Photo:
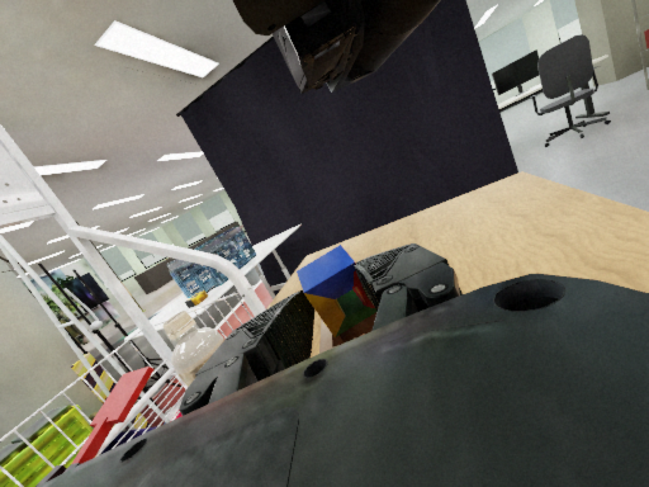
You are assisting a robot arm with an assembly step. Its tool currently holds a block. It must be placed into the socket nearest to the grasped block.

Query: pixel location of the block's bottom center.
(350, 311)

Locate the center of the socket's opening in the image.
(356, 322)

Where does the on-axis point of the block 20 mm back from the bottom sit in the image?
(336, 287)

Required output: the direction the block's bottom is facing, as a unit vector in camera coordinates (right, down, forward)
[0.45, 0.78, 0.44]

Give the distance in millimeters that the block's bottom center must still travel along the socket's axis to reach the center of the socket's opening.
5.8 mm

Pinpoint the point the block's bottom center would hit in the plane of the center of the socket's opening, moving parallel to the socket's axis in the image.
(354, 319)

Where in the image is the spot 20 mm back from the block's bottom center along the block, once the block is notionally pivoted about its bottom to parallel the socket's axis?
(335, 283)

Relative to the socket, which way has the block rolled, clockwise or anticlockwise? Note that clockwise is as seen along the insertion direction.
Anticlockwise

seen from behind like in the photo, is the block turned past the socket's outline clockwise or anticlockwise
anticlockwise

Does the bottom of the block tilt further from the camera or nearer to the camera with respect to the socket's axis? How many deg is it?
Further, 12 degrees

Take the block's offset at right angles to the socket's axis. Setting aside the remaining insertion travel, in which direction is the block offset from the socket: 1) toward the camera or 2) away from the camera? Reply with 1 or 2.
2

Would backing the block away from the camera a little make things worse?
Yes

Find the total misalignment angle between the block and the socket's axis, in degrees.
13 degrees

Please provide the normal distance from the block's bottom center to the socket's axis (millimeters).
4.6 mm
